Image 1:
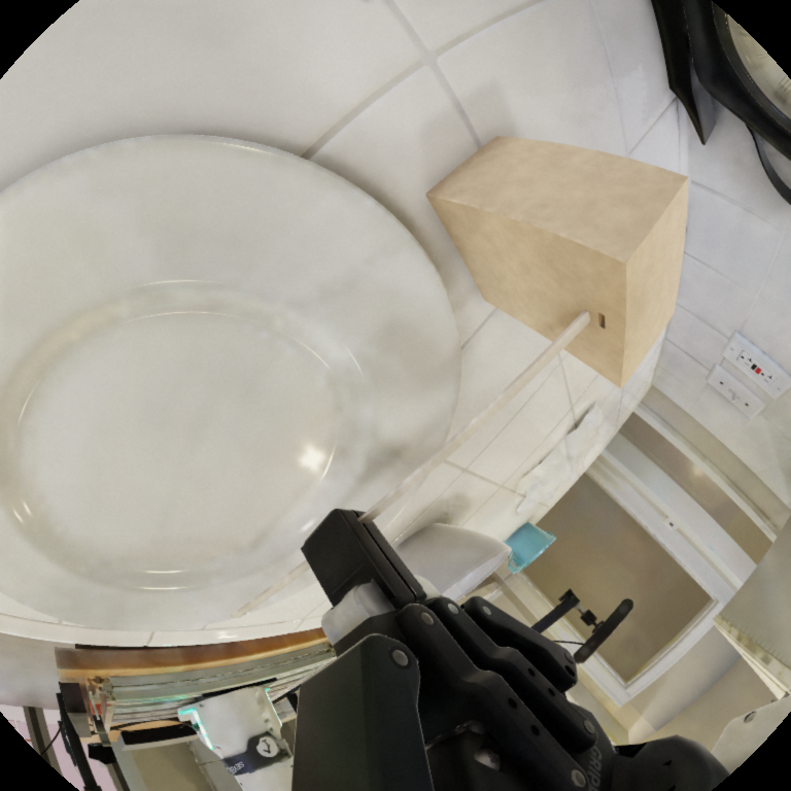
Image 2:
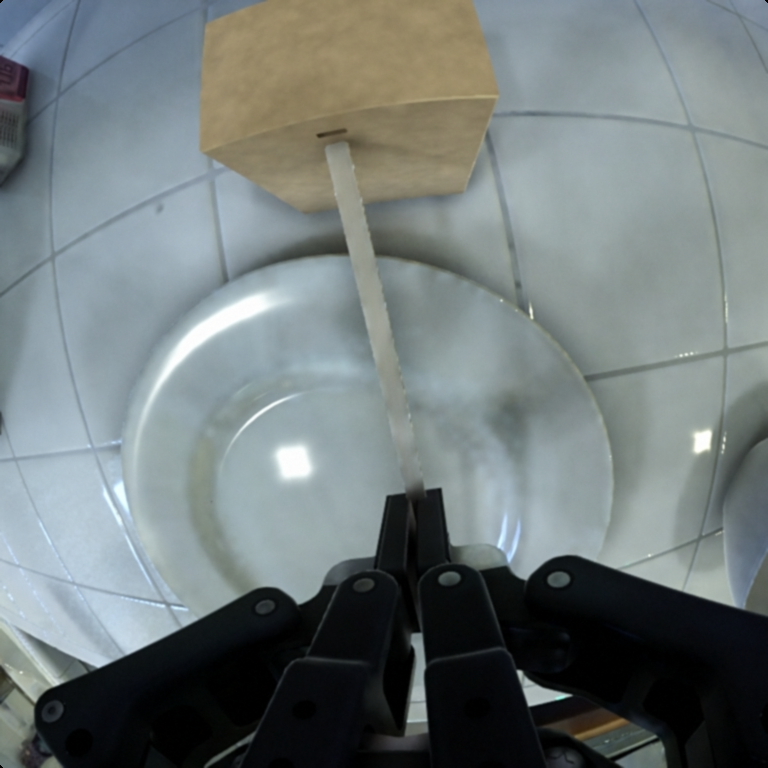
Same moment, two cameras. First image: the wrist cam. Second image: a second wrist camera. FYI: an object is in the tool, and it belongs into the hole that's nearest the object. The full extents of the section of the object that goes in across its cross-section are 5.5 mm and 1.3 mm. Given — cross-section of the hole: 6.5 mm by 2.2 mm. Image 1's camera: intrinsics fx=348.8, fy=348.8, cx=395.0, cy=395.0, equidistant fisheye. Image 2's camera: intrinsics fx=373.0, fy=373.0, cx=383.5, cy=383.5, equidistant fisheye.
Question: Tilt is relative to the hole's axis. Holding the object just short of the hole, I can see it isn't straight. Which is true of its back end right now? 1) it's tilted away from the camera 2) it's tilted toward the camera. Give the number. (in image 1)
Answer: 1
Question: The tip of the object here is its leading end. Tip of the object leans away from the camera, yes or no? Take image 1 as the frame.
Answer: No
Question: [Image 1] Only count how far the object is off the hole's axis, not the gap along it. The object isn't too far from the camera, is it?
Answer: Yes, it is.
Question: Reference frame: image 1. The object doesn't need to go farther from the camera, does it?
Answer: No, it doesn't.
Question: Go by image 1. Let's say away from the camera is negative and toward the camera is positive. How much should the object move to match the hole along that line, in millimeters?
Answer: +2 mm
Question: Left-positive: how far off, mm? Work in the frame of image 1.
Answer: 4 mm
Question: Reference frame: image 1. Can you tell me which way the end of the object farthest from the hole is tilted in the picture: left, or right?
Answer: Left
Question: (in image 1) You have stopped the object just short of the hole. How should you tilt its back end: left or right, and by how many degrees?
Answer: Right, 4°
